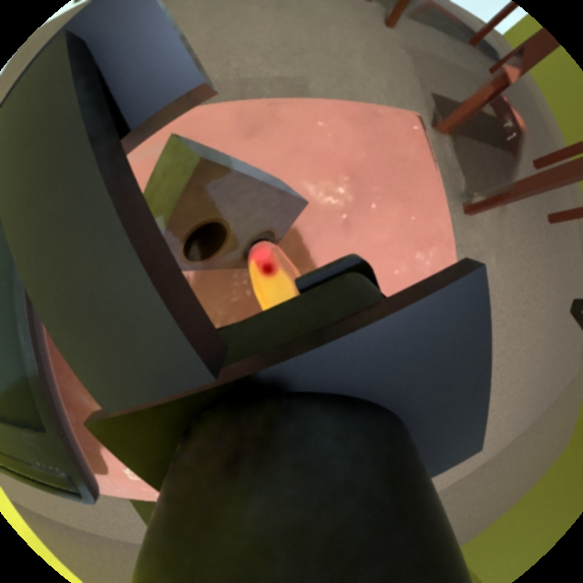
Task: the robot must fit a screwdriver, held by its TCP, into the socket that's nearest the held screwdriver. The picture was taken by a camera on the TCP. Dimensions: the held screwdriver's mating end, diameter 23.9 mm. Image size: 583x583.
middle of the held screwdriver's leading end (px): [258, 244]
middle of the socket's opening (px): [259, 246]
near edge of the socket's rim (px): [252, 238]
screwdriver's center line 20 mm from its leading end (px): [272, 273]
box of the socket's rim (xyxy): [243, 230, 275, 261]
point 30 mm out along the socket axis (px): [291, 279]
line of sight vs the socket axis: 61°
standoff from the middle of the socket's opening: 1 mm
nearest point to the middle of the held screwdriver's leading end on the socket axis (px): [260, 247]
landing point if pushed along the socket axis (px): [257, 243]
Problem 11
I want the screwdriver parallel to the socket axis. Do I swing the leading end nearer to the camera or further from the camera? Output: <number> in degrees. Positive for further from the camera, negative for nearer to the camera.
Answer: 5
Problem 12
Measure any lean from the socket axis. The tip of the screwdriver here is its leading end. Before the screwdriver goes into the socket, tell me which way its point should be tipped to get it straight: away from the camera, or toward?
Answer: Away
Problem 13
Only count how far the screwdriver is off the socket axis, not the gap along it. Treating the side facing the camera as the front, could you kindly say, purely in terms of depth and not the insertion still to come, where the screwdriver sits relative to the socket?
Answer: In front of it
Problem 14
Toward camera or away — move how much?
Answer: 4 mm away from the camera.
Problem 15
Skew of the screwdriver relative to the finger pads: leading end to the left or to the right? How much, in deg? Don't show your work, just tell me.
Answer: 3° left
